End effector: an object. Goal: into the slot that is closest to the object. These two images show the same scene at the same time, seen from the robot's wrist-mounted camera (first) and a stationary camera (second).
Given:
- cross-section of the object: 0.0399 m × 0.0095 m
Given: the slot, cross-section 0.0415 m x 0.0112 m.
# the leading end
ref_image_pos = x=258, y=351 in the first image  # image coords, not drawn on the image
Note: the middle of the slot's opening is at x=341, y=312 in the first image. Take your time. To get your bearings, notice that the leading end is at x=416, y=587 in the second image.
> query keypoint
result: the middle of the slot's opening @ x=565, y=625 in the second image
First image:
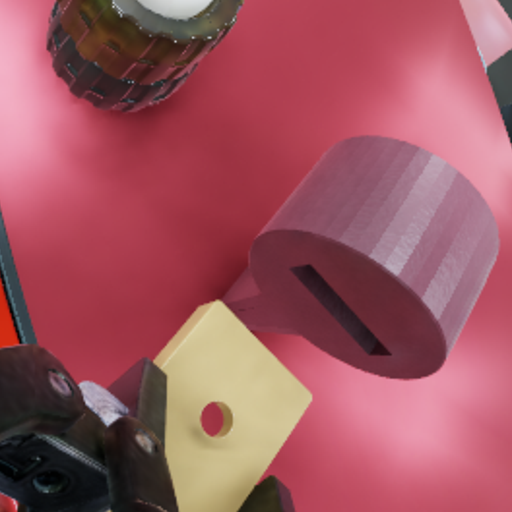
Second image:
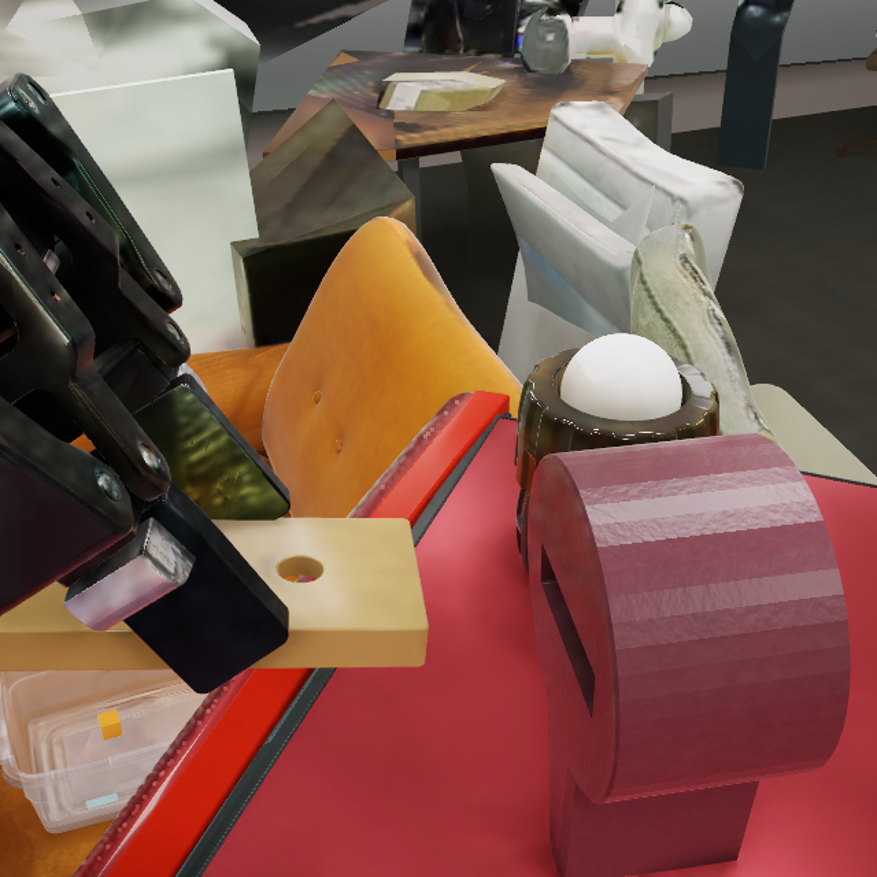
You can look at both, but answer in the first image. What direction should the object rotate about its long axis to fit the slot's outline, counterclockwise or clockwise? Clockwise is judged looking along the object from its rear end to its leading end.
clockwise
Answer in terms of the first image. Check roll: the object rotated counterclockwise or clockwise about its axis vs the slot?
counterclockwise
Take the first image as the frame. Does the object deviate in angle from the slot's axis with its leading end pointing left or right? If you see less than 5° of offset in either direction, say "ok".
ok
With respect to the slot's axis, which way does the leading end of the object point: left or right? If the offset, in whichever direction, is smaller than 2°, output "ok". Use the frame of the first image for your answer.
ok
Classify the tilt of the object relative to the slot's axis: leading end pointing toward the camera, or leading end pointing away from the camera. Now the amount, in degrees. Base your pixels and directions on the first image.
7° away
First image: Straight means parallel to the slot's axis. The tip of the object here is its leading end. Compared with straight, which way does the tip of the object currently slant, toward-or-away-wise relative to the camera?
Away from the camera
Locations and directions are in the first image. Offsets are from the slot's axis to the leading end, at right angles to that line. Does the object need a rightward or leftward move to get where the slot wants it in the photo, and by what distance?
Rightward, 13 mm
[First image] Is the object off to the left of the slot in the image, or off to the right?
It's off to the left.
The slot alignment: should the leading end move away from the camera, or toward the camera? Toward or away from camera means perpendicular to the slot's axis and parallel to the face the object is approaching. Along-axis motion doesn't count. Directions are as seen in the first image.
away
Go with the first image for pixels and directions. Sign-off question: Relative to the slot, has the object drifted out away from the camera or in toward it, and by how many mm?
In toward the camera, 9 mm
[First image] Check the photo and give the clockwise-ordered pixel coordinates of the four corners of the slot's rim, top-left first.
x=288, y=267, x=310, y=264, x=392, y=355, x=368, y=355
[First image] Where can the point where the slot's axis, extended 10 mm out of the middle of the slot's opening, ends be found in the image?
x=324, y=338
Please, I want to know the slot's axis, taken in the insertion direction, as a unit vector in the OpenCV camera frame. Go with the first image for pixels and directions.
[0.58, -0.64, 0.50]
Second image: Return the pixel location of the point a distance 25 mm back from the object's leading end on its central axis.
x=297, y=587
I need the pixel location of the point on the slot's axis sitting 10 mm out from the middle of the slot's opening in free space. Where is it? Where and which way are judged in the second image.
x=516, y=631
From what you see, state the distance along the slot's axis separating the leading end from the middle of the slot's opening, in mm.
28
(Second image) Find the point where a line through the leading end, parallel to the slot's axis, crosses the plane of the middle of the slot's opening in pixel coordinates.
x=547, y=572
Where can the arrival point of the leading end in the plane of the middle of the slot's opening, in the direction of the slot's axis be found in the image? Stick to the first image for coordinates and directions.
x=312, y=277
